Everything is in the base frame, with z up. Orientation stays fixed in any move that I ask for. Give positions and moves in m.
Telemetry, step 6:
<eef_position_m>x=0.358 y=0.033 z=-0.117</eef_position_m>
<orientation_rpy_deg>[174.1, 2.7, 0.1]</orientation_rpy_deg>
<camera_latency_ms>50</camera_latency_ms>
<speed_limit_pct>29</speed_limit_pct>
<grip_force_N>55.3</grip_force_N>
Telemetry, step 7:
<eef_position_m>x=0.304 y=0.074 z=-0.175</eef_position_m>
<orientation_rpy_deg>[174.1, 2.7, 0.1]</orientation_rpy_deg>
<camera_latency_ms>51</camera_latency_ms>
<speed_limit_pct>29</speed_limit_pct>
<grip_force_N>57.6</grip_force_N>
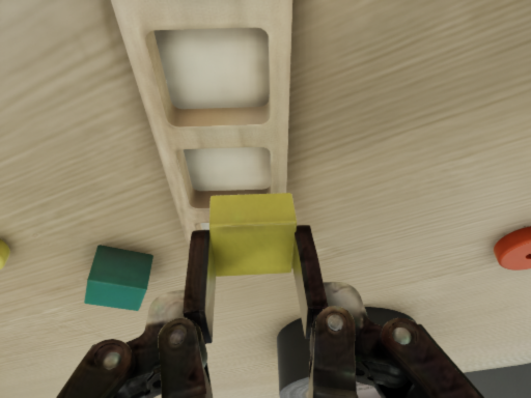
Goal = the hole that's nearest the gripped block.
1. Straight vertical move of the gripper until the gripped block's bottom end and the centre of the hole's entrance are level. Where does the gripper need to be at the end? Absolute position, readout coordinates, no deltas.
x=0.304 y=0.074 z=-0.198

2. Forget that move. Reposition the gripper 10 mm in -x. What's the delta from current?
x=-0.010 y=0.000 z=0.000

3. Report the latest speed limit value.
29%
